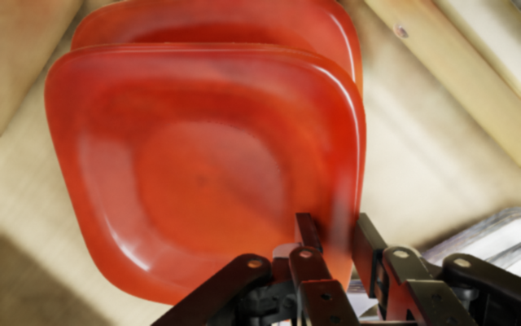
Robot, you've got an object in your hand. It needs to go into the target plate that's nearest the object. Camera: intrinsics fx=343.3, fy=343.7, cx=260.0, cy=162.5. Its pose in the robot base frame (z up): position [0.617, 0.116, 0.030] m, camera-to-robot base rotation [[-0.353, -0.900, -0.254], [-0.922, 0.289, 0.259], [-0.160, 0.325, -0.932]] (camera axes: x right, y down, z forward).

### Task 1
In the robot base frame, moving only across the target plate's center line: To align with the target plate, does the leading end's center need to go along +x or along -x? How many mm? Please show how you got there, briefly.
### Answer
Move right ≈ -1.8 mm, along [-0.36, -0.93, 0.00]
Move toward the bottom of the picture ≈ -17.6 mm, along [-0.93, 0.36, 0.00]
x: -1.8 × -0.36 + -17.6 × -0.93 = 17.0 mm
Final answer: +x, 17.0 mm
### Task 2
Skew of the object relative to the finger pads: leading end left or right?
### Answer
right
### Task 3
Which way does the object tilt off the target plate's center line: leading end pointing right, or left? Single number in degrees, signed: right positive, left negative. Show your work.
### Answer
Leading end at [209, 191]
10 mm back along its center line: [202, 201]
If it were straight, that would be at [203, 199]
The difference has a component of 0.9 px left
At about 1.93 px/mm, that's 0.9 / 1.93 = 0.5 mm
Its rear end leans asin(0.5 / 10) = 3° that way, so its leading end points right
Final answer: 3
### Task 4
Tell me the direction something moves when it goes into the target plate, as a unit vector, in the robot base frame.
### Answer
[0.00, 0.00, -1.00]
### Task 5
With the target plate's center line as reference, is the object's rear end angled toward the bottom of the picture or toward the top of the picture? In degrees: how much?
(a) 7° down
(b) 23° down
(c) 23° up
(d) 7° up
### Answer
a
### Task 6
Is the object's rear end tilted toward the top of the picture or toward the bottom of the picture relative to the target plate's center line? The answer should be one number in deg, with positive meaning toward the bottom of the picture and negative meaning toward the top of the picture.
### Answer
7
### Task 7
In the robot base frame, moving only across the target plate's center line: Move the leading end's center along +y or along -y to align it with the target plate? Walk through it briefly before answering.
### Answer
Move right ≈ -1.8 mm, along [-0.36, -0.93, 0.00]
Move toward the bottom of the picture ≈ -17.6 mm, along [-0.93, 0.36, 0.00]
y: -1.8 × -0.93 + -17.6 × 0.36 = -4.7 mm
Final answer: -y
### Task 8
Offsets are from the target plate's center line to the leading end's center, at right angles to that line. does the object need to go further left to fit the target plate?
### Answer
yes
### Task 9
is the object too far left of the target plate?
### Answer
no
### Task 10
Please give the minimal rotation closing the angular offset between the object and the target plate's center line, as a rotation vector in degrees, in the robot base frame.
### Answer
[5, 6, 0]
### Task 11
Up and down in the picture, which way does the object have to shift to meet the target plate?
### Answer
Up
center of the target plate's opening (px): [212, 151]
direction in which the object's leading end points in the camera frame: [0.20, -0.44, 0.87]
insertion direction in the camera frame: [0.16, -0.33, 0.93]
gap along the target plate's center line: 14.2 mm
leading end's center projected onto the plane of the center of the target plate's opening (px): [216, 181]
